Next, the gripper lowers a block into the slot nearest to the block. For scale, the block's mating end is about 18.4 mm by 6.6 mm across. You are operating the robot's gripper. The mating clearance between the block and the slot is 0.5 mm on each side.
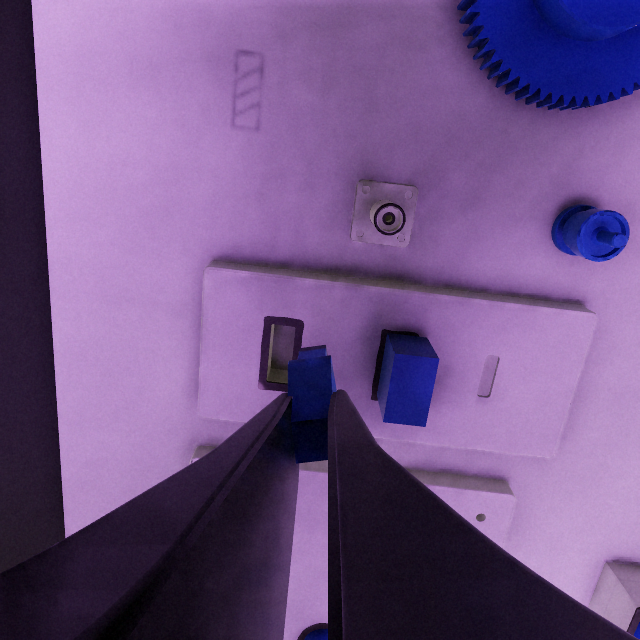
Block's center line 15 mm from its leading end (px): [316, 411]
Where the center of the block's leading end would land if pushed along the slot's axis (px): [321, 342]

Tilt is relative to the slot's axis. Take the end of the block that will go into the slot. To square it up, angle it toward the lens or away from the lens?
Away from the lens

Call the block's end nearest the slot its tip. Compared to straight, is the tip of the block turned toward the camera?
Yes
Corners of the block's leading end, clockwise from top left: [299, 348], [326, 344], [336, 410], [311, 413]

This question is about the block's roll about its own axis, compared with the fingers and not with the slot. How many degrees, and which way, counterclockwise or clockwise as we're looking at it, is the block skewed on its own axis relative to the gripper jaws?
4 degrees counterclockwise

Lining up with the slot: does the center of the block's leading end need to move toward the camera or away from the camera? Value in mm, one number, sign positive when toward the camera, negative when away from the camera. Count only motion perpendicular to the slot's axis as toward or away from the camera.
-6.4
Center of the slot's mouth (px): [280, 355]

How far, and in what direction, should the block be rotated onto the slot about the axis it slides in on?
16 degrees clockwise

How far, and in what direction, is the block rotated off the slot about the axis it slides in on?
16 degrees counterclockwise
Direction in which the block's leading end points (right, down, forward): [0.03, -0.34, 0.94]

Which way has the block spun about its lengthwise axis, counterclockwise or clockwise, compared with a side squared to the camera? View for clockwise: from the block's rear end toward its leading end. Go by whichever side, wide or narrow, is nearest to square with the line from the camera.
Counterclockwise
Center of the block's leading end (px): [318, 379]
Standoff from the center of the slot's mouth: 26.5 mm
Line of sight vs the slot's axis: 23°
